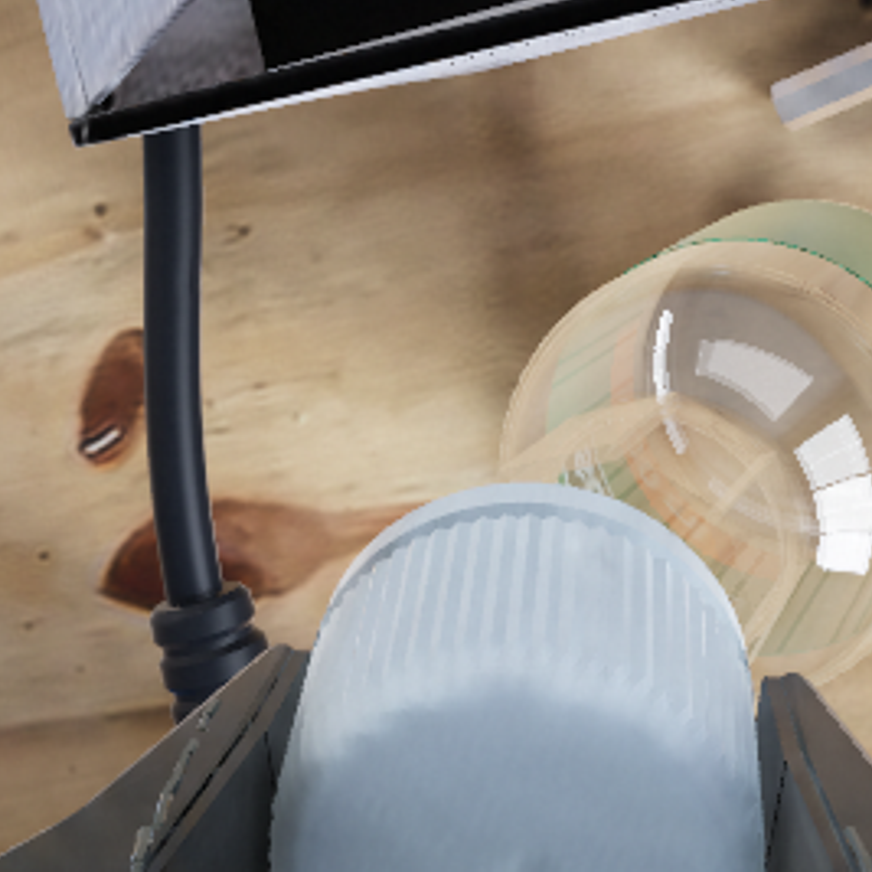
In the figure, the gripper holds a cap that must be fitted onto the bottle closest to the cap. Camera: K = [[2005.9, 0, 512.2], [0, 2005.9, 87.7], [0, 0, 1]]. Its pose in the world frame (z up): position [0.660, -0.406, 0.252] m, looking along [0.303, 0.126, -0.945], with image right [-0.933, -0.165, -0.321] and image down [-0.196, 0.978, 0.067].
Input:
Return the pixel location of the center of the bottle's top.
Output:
(596,604)
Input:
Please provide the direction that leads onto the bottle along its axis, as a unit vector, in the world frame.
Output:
[0.00, 0.00, -1.00]
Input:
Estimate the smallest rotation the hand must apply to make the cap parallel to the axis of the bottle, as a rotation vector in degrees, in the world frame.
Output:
[8, 17, 0]
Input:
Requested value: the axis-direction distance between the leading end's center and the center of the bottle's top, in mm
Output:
17
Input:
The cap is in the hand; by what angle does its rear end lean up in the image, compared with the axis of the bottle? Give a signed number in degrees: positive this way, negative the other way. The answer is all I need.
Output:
-11
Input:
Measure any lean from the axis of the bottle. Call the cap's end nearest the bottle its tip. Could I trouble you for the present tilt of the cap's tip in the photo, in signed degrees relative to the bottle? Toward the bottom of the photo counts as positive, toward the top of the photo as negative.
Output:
-11°
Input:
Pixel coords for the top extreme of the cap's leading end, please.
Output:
(529,481)
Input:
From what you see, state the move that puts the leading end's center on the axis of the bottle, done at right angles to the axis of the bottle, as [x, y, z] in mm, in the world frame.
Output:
[0.0, -0.4, 0.0]
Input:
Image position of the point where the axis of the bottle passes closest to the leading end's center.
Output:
(532,674)
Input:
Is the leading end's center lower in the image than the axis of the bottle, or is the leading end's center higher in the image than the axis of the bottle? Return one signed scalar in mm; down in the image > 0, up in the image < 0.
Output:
0
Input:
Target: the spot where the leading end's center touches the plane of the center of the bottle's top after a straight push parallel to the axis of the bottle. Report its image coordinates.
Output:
(594,609)
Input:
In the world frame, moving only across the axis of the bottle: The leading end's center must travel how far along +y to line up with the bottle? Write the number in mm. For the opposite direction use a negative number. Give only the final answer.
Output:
0
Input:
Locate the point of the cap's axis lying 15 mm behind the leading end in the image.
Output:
(519,803)
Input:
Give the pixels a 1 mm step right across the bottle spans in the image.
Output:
12.0
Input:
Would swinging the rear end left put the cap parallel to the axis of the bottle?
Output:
Yes
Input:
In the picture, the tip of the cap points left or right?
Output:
left
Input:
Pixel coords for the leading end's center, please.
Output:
(530,680)
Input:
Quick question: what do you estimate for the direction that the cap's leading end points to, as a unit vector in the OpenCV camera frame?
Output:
[0.06, -0.26, 0.96]
